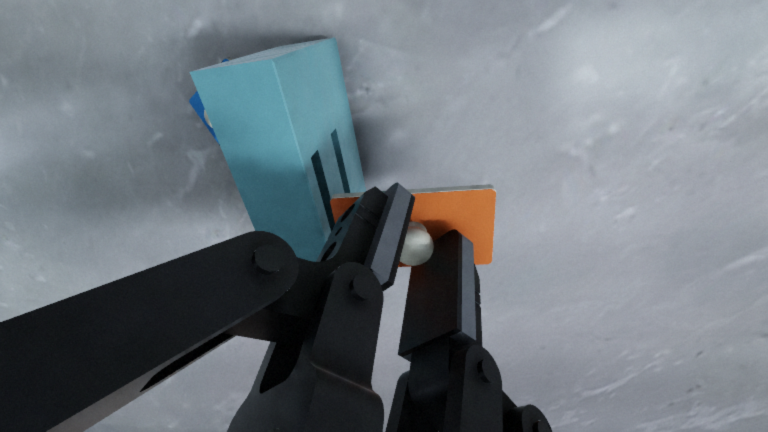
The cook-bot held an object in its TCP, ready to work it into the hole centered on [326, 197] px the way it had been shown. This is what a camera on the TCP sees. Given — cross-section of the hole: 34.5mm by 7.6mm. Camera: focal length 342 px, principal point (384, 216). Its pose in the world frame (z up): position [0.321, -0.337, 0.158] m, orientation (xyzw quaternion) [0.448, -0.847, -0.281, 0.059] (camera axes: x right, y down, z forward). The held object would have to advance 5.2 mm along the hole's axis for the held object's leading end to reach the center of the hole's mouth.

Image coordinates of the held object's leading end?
(338, 233)
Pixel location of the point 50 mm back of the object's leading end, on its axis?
(483, 226)
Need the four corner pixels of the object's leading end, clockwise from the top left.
(331, 193), (346, 263), (345, 268), (328, 198)
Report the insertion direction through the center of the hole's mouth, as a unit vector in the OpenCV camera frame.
[-0.98, 0.05, 0.21]
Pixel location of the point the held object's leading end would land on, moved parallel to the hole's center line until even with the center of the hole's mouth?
(324, 233)
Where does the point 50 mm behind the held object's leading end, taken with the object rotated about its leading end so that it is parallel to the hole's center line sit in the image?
(484, 227)
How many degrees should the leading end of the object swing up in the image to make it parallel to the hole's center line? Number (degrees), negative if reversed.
0.1
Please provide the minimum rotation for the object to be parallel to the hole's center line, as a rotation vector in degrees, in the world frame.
[-3, 2, 2]
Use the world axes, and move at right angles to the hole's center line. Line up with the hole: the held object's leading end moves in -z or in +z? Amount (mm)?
-z, 9.6 mm
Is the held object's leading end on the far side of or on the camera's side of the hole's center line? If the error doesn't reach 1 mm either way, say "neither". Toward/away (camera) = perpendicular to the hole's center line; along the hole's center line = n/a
camera's side
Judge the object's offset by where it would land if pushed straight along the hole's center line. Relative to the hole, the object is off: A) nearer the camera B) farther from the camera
A
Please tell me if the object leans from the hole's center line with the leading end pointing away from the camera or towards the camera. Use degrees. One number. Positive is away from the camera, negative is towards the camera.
-3.7
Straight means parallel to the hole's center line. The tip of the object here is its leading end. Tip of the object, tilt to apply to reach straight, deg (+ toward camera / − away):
-3.7°
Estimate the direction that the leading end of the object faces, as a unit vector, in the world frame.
[0.50, 0.87, 0.06]
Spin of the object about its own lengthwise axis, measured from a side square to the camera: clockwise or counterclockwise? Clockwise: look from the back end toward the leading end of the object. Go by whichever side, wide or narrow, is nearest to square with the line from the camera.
counterclockwise
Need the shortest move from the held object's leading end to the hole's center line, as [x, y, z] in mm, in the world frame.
[8.4, -4.5, -9.6]
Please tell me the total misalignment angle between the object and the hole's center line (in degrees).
3.7°
